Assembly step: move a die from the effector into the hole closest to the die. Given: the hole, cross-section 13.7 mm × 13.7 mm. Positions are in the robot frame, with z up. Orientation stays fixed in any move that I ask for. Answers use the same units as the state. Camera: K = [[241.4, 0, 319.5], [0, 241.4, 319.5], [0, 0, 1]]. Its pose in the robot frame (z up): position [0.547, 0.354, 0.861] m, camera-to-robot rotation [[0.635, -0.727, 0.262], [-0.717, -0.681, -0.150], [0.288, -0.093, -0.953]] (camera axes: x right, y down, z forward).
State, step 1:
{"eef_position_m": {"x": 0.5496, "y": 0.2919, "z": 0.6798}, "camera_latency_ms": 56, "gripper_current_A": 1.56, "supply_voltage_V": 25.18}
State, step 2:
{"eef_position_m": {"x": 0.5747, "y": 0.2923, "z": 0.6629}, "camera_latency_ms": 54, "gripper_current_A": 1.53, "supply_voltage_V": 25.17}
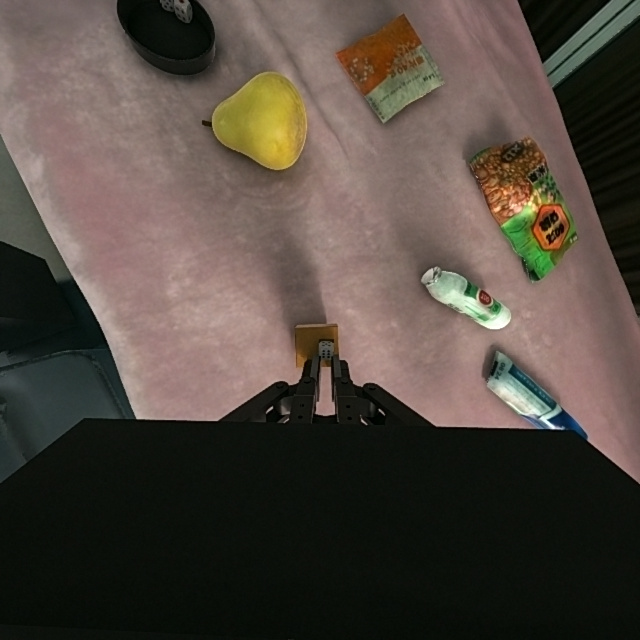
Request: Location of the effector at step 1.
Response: {"x": 0.5496, "y": 0.2919, "z": 0.6798}

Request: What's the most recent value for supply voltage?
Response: 25.17 V

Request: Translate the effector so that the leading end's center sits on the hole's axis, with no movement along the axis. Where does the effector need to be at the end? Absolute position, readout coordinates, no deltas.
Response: {"x": 0.5749, "y": 0.2924, "z": 0.6630}
